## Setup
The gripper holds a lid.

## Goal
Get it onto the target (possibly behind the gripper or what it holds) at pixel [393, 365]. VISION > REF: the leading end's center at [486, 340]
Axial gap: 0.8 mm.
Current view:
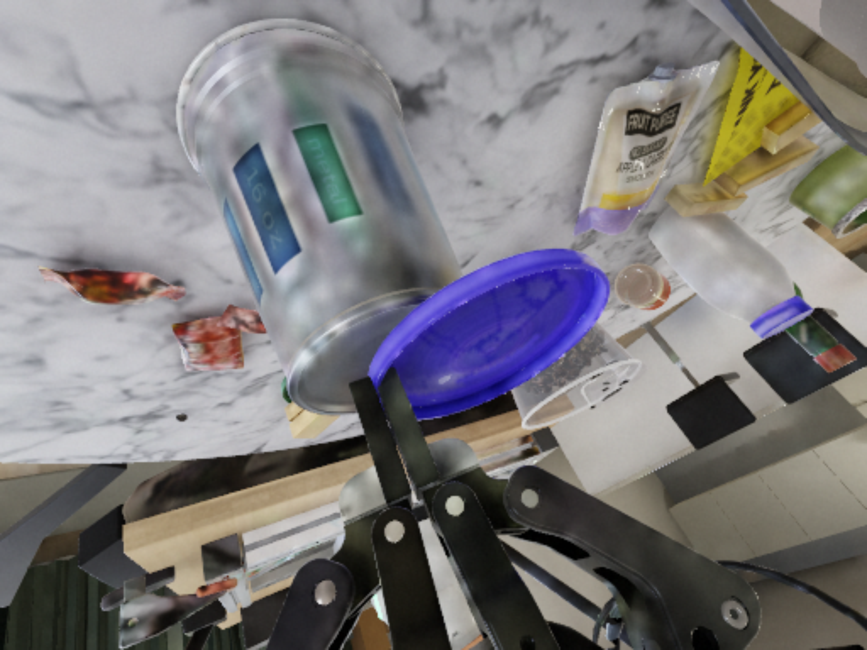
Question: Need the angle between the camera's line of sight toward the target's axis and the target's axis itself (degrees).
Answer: 63.5
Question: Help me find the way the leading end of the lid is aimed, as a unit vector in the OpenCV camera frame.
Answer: [-0.39, -0.78, 0.49]
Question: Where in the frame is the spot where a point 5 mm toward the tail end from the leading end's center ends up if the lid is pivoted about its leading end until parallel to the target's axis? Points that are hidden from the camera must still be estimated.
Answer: [492, 352]
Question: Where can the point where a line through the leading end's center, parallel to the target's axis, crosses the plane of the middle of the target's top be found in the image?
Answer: [485, 338]
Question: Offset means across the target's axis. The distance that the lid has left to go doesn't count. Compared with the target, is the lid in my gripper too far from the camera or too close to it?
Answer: It's too far from the camera.
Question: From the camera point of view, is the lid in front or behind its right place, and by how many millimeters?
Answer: Behind, 13.3 mm
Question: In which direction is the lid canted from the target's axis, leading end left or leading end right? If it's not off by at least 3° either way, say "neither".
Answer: neither
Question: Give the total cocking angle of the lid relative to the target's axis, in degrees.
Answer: 0.3
